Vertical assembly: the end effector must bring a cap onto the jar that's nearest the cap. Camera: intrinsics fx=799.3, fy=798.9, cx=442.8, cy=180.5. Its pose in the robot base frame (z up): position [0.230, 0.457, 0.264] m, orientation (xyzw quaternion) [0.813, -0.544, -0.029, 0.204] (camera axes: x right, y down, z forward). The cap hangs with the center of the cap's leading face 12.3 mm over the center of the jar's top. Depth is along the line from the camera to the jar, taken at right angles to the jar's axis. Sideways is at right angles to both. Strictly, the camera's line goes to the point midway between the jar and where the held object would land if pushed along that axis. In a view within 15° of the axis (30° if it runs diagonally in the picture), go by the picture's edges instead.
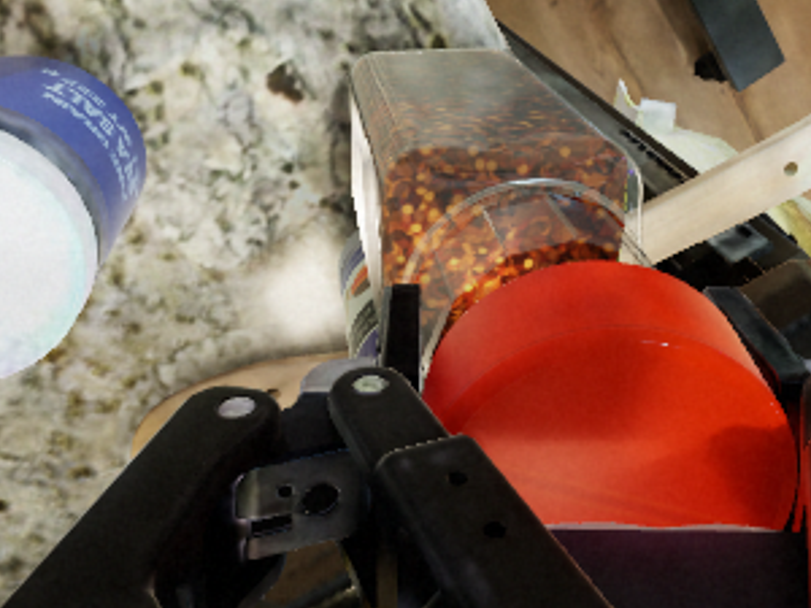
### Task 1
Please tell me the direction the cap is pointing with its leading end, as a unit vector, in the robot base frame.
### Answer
[0.06, -0.16, -0.98]
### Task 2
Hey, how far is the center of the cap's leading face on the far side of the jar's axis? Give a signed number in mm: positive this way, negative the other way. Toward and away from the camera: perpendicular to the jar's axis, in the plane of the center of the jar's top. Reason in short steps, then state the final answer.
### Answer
Leading end at (584, 406), jar at (556, 356)
Gap along the axis ≈ 12.3 mm
Pushed straight on, it lands at (562, 365)
Its miss has a component of 11.0 px further from the camera
Scale that way ≈ 4.34 px/mm
Offset = 11.0 / 4.34 = 2.5 mm
Answer: 2.5
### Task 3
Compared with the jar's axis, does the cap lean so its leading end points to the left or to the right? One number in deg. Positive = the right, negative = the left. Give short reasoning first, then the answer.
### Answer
Leading end at (584, 406)
20 mm back along its center line: (606, 490)
If it were straight, that would be at (629, 489)
The difference has a component of 20.3 px to the left
At about 6.69 px/mm, that's 20.3 / 6.69 = 3.0 mm
Its rear end leans asin(3.0 / 20) = 9° that way, so its leading end points to the right
Answer: 9
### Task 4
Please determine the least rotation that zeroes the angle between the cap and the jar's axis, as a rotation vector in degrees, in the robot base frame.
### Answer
[9, 4, 0]
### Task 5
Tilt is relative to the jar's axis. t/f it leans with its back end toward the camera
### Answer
true
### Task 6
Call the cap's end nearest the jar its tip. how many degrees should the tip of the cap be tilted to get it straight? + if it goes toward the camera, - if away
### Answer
+5°
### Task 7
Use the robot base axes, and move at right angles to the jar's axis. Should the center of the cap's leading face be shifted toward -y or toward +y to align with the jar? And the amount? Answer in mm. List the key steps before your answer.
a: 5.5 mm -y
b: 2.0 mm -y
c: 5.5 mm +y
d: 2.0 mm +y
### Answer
Move to the right ≈ -0.1 mm, along [0.78, -0.63, 0.00]
Move further from the camera ≈ -2.5 mm, along [-0.63, -0.78, 0.00]
y: -0.1 × -0.63 + -2.5 × -0.78 = 2.0 mm
Answer: d
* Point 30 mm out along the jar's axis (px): (617, 468)
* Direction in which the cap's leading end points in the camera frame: [0.00, -0.36, 0.93]
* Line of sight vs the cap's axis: 38°
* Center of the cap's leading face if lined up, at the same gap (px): (578, 396)
